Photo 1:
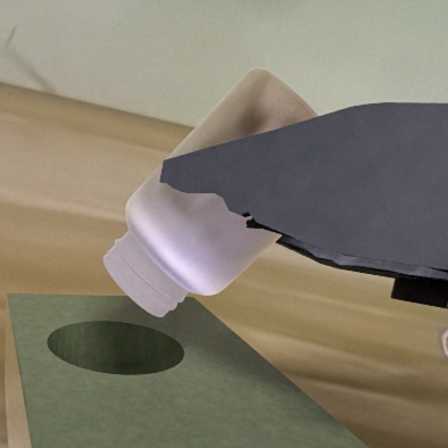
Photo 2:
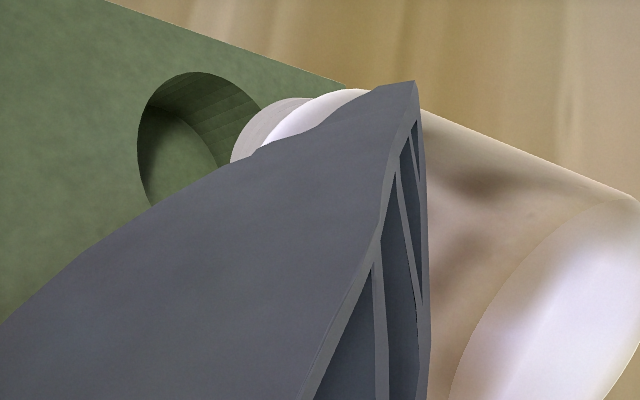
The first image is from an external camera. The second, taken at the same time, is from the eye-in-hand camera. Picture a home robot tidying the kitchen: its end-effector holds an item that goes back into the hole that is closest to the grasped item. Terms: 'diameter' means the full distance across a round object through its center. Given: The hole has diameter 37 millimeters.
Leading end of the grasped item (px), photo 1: [134, 285]
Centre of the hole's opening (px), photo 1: [116, 344]
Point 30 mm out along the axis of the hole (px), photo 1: [127, 234]
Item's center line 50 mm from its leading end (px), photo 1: [283, 138]
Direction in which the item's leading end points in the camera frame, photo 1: [-0.69, 0.66, 0.30]
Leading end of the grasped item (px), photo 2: [288, 161]
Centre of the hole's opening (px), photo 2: [222, 167]
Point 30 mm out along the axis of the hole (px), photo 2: [350, 122]
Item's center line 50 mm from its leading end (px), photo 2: [523, 318]
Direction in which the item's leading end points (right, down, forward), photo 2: [-0.54, -0.39, 0.75]
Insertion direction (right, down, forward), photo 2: [-0.77, 0.21, 0.61]
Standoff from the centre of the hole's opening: 17 mm
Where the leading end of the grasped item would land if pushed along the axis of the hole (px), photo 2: [221, 183]
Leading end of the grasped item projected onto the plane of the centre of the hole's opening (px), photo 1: [127, 345]

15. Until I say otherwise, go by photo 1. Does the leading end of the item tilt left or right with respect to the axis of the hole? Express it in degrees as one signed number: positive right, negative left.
-38

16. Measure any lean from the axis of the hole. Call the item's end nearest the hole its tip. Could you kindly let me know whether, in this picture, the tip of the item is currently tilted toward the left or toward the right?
The tip is tilted toward the left.

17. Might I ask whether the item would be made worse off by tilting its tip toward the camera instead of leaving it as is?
No

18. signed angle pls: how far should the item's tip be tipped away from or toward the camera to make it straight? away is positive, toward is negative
-3°

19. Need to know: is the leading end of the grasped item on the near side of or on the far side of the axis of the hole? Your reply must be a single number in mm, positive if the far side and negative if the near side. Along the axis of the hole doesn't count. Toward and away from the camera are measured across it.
0
